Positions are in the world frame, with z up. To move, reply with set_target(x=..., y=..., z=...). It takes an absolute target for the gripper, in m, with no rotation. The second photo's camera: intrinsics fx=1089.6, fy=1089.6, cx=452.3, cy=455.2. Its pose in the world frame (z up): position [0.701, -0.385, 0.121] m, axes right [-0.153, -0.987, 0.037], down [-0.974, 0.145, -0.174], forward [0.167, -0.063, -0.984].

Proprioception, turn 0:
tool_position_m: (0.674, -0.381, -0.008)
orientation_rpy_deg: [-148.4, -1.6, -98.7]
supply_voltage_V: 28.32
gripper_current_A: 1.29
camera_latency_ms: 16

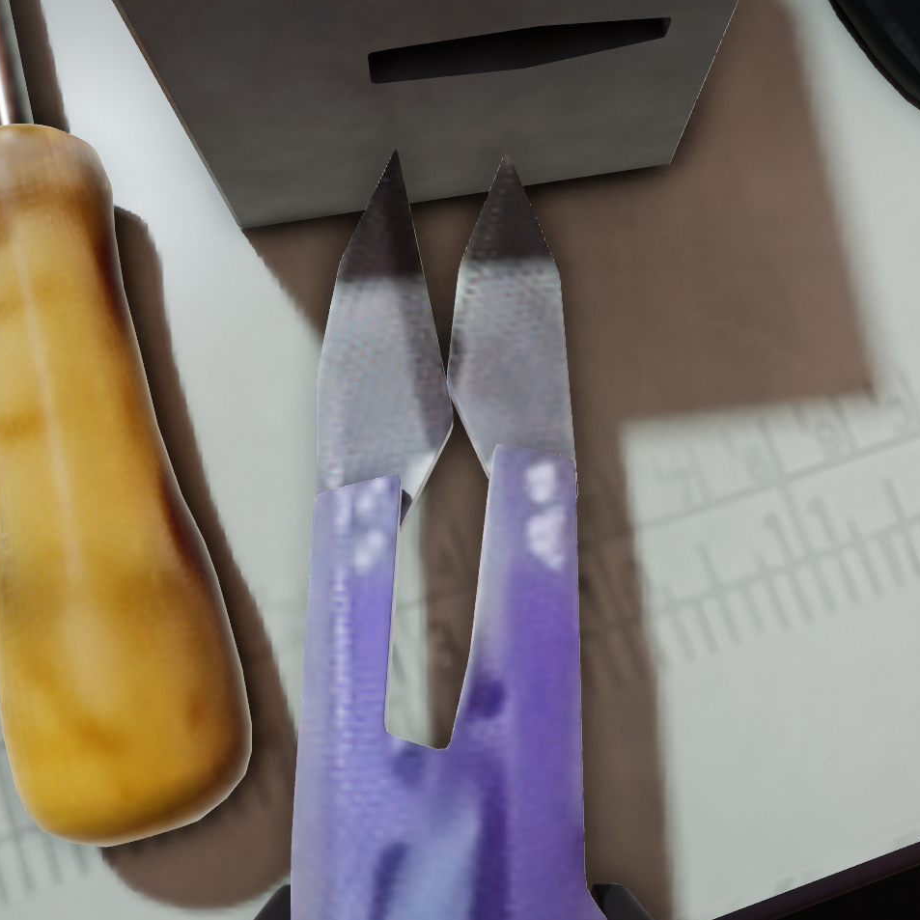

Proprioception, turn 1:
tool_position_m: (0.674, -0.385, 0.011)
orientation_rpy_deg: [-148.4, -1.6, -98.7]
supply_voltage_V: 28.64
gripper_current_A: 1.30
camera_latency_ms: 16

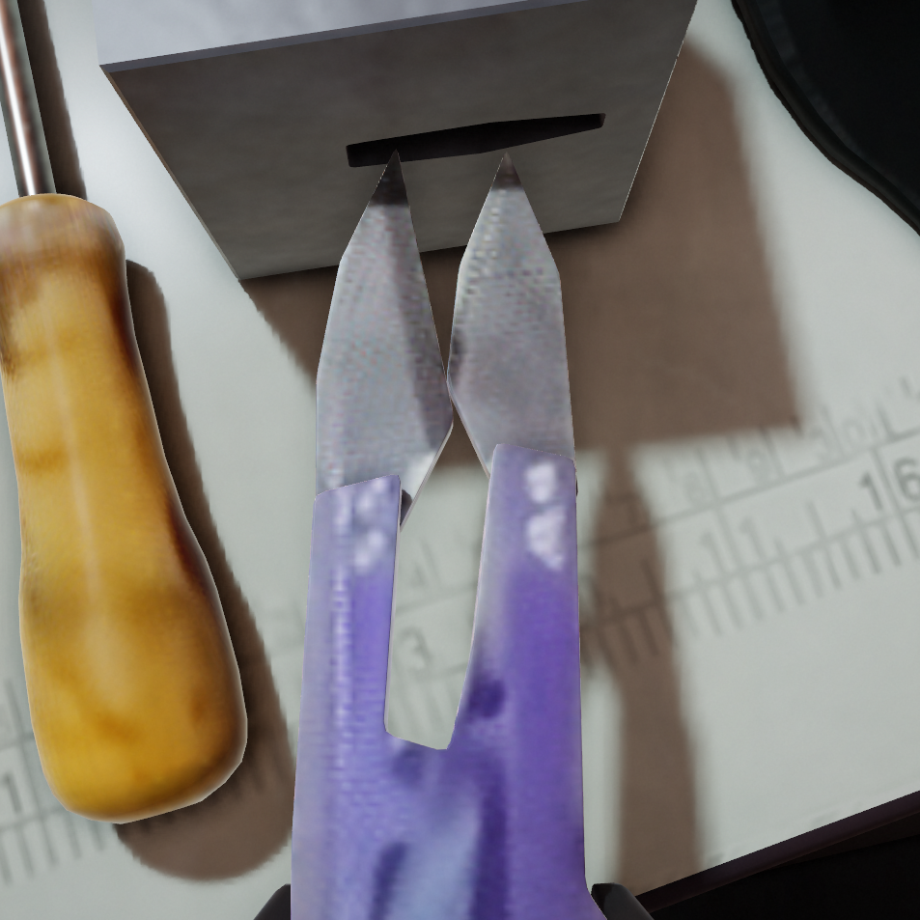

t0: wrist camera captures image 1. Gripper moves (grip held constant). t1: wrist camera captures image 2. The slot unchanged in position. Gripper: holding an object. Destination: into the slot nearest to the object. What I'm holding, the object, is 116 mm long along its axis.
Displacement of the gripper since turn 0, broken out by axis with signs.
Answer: (0.000, -0.004, 0.019)
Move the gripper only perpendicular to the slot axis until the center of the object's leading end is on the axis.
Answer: set_target(x=0.674, y=-0.389, z=0.006)
